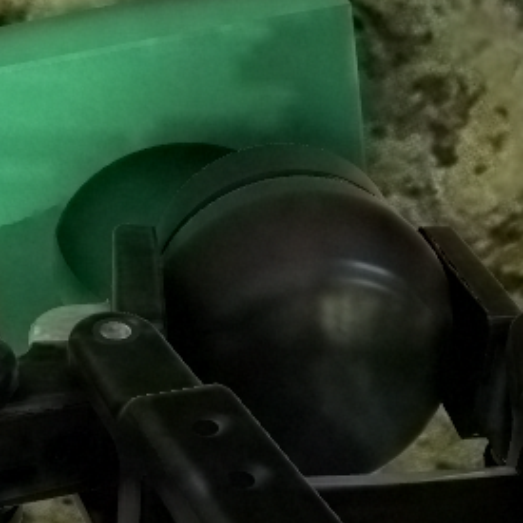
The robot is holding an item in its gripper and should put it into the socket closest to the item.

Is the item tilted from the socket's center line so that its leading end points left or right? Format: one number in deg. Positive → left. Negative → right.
1.0

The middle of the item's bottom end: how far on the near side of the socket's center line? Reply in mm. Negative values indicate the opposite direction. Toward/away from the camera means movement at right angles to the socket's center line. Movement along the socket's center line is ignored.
5

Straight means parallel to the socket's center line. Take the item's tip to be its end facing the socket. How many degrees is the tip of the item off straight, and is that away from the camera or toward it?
4.9°, away from the camera
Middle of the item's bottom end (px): (274, 258)
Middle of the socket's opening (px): (183, 261)
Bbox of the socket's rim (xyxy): [51, 143, 313, 363]
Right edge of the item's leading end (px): (395, 232)
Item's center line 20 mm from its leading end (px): (292, 315)
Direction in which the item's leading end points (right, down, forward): [0.01, -0.39, 0.92]
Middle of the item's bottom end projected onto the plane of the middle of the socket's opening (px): (265, 226)
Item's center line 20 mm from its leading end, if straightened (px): (291, 323)
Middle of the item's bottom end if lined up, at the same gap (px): (187, 295)
